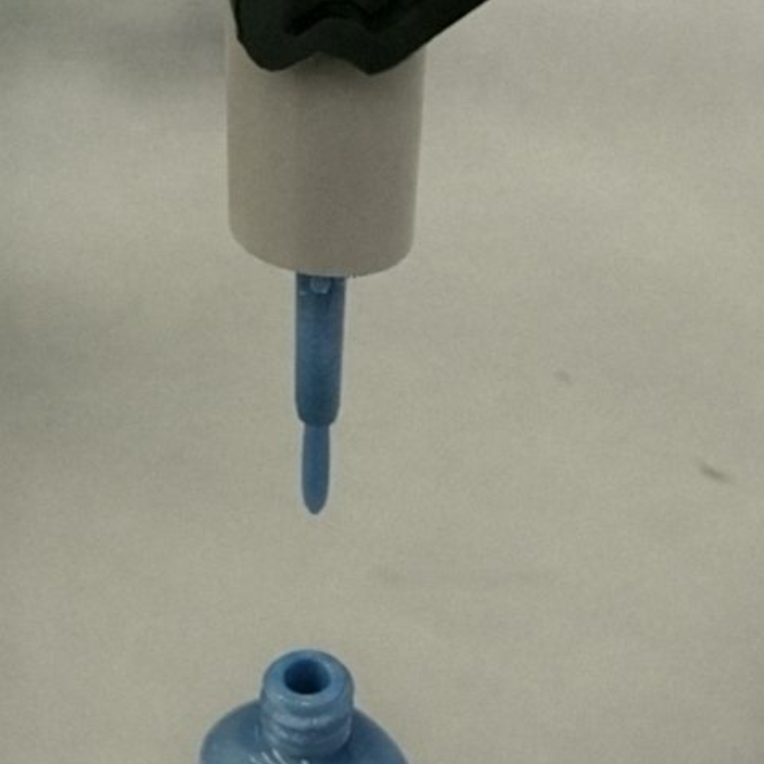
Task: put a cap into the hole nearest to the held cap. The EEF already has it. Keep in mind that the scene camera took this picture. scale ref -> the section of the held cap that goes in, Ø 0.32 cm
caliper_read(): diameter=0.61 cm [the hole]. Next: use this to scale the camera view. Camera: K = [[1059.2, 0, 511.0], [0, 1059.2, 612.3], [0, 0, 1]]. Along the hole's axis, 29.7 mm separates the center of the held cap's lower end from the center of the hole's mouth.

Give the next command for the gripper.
Swing the cap's top 4° further from the camera, pivoting on its bottom. Move the cap 1.8 mm further from the camera. Then push it straight in.
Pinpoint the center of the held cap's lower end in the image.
(314, 510)
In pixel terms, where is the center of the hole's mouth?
(307, 676)
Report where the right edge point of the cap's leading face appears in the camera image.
(327, 511)
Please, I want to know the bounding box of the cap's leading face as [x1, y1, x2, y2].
[302, 502, 327, 518]
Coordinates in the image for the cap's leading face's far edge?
(314, 502)
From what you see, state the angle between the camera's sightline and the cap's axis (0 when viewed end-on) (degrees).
48°
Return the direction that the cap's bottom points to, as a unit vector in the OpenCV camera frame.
[-0.15, 0.68, 0.72]
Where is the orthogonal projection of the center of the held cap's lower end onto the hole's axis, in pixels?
(309, 500)
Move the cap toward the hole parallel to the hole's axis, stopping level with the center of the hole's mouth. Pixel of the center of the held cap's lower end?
(311, 686)
